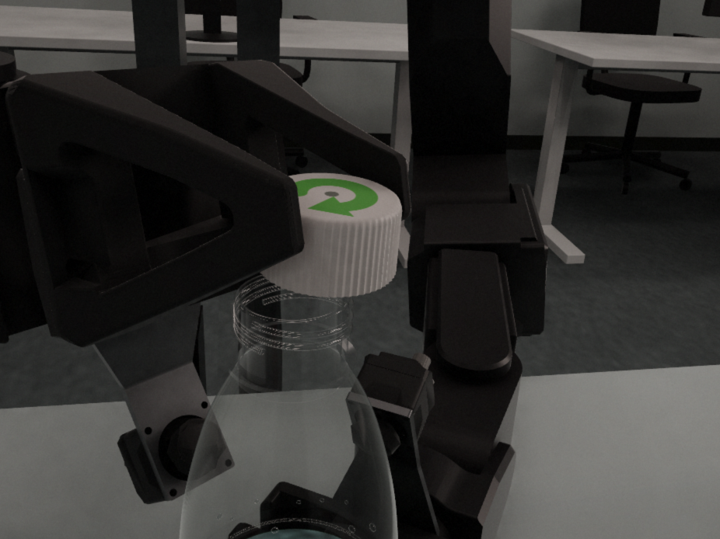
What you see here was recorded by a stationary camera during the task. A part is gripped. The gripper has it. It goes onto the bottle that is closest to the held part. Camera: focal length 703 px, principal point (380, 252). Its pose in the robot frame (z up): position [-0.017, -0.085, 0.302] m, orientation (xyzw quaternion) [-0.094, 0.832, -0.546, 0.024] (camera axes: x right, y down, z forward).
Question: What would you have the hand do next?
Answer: Shift the part 7.7 mm left and 4.6 mm to the far side. Then slide it straight on.
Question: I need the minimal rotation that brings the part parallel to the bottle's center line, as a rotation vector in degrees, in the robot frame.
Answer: [1, 2, 0]
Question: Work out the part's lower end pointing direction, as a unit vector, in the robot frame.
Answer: [0.03, -0.01, -1.00]
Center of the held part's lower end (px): (327, 264)
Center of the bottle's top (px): (293, 294)
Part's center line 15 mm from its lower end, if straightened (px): (329, 202)
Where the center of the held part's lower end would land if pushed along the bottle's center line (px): (325, 303)
